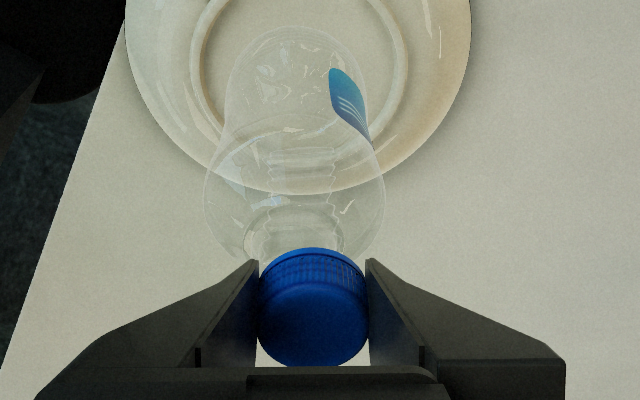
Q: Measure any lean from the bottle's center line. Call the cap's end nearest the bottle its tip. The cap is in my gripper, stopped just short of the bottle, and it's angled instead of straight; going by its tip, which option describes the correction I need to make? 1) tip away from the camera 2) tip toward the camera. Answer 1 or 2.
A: 2
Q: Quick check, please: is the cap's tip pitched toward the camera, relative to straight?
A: No
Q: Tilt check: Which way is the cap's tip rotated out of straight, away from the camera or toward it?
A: The tip is rotated 4° away from the camera.
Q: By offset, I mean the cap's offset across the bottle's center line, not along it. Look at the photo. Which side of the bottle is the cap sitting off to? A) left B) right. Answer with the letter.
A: B
